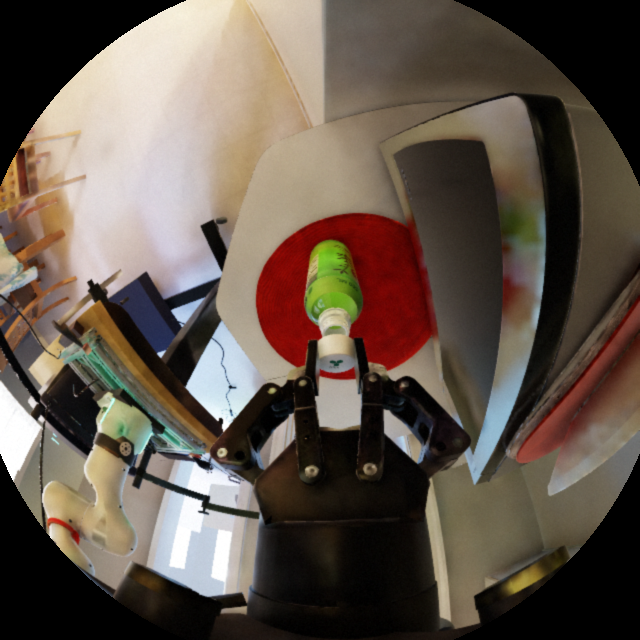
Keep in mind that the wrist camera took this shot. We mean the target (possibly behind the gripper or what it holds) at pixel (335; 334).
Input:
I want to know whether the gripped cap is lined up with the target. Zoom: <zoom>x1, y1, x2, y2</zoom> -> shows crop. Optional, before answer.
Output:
<zoom>270, 260, 400, 390</zoom>
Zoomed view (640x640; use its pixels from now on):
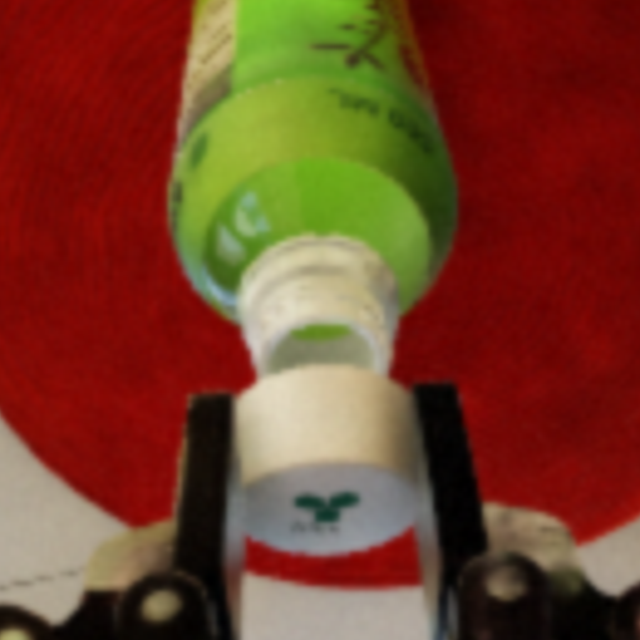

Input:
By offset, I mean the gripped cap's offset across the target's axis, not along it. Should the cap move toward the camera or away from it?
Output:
away

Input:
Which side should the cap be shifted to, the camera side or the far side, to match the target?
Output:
The far side, 15 mm.

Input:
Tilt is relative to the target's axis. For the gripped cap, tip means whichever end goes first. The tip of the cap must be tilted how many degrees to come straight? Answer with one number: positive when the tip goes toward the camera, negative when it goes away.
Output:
-15°

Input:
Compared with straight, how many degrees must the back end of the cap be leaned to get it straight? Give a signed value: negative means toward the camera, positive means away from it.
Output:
-15°
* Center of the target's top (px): [322, 368]
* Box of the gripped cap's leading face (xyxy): [228, 361, 417, 466]
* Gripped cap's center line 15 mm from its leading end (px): [327, 499]
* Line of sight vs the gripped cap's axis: 56 degrees
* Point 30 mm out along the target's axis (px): [329, 479]
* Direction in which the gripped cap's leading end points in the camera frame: [0.00, -0.77, 0.64]
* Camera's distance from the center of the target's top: 22.0 cm
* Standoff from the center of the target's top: 31 mm
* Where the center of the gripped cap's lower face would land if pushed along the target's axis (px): [316, 304]
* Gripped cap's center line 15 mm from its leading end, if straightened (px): [326, 482]
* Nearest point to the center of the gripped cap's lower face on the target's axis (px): [329, 483]
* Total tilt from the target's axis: 15 degrees
